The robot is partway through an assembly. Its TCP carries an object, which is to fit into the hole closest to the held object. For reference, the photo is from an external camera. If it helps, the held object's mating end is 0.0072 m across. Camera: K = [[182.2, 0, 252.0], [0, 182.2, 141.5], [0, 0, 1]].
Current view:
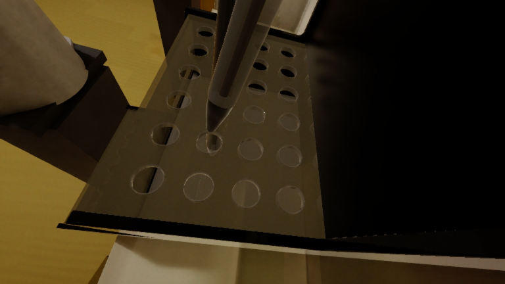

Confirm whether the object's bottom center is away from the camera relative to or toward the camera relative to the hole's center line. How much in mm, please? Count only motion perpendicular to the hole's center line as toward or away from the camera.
Toward, 0.4 mm
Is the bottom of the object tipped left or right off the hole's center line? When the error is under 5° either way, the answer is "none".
Left
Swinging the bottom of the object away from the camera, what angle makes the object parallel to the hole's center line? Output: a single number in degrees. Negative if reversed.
16.8
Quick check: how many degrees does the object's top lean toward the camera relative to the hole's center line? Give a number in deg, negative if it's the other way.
-16.8
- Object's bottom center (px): (209, 130)
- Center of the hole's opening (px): (209, 141)
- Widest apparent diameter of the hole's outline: 25 px
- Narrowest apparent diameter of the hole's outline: 21 px
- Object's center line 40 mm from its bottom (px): (250, 23)
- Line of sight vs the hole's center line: 28.9°
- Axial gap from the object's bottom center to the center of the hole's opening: 9.9 mm
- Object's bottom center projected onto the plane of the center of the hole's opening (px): (209, 142)
